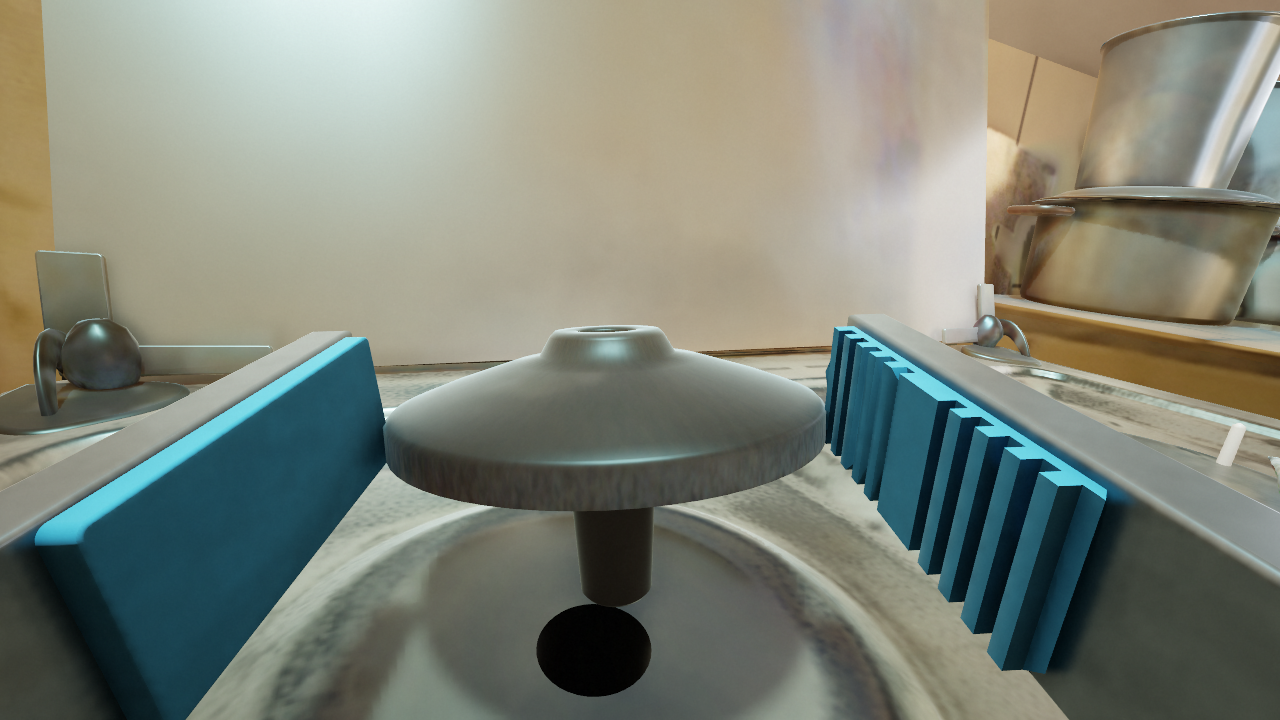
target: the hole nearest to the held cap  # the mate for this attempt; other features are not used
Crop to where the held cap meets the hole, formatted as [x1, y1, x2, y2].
[390, 250, 860, 720]
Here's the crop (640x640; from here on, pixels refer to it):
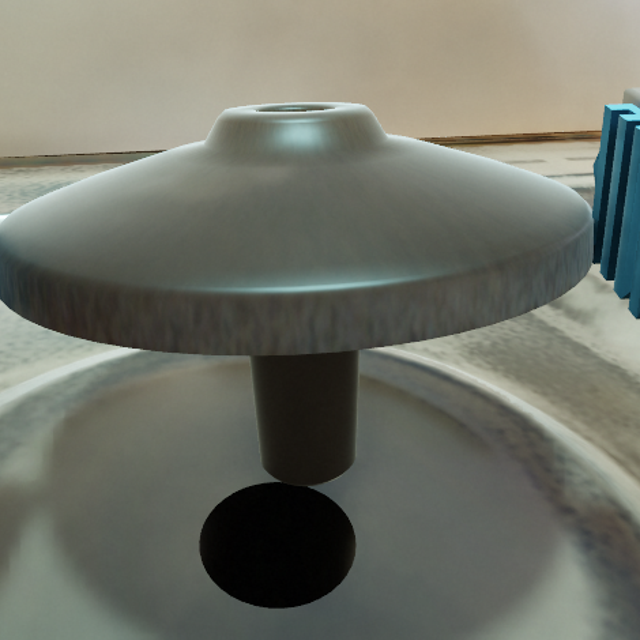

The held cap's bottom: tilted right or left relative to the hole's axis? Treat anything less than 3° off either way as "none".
Right

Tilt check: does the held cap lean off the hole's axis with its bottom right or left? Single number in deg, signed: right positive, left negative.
7

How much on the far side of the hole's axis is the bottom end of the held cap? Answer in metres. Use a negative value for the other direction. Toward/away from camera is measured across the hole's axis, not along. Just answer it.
0.0122

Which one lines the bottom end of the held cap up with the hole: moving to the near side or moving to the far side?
Near side

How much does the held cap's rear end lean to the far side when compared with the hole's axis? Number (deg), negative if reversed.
7

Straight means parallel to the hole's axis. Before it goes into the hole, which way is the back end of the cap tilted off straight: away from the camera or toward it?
The back end is tilted 7° away from the camera.

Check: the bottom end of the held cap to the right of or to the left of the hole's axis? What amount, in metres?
0.0034 m right

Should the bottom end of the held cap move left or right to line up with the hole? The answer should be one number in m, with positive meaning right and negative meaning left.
-0.0034
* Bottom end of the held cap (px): (308, 459)
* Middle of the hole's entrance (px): (278, 538)
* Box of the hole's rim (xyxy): [199, 482, 355, 609]
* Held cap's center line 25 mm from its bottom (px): (302, 302)
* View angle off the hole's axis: 45°
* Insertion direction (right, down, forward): [-0.09, 0.96, 0.26]
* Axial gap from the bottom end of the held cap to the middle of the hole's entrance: 0.0031 m
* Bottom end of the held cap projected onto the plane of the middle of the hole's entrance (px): (307, 476)
